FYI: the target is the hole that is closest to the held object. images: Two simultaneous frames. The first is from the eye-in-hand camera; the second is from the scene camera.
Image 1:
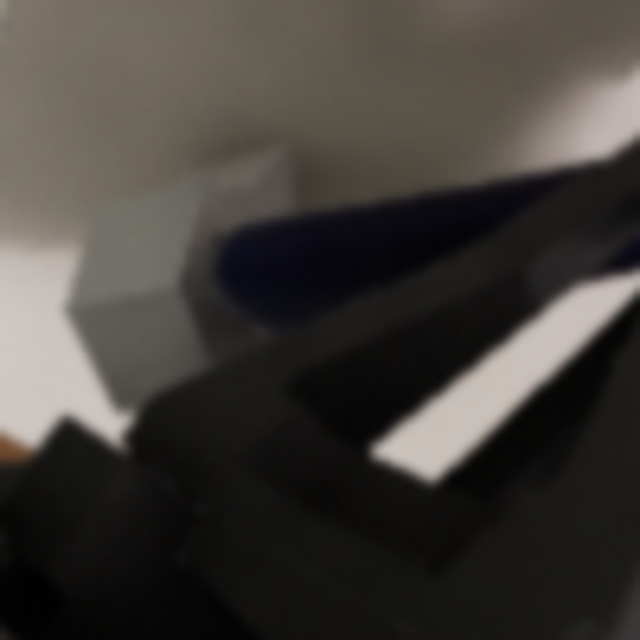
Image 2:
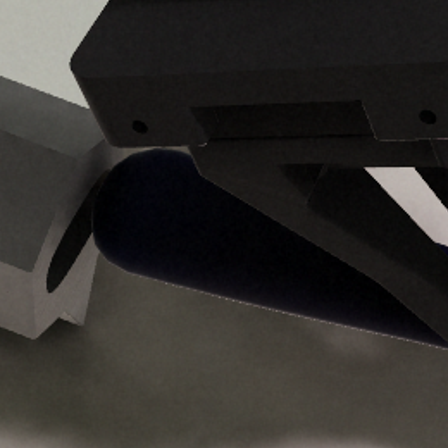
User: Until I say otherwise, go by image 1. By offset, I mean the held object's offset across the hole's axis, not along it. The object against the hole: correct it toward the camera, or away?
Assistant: away
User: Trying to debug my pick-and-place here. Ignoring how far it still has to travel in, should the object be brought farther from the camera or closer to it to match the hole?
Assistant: Farther
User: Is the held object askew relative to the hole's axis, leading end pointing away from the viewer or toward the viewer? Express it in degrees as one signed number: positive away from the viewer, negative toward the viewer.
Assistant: 4
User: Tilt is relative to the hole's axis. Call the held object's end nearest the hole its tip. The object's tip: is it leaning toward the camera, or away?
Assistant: away
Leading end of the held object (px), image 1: (235, 290)
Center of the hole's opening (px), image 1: (255, 290)
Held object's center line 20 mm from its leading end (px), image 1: (332, 271)
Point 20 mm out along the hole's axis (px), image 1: (355, 271)
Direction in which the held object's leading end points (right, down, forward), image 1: [-0.78, 0.15, 0.60]
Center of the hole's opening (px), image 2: (79, 230)
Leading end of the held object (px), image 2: (100, 195)
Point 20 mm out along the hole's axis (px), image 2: (179, 268)
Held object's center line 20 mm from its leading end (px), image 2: (203, 225)
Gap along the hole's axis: 1 mm
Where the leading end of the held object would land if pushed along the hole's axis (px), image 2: (94, 193)
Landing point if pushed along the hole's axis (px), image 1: (229, 291)
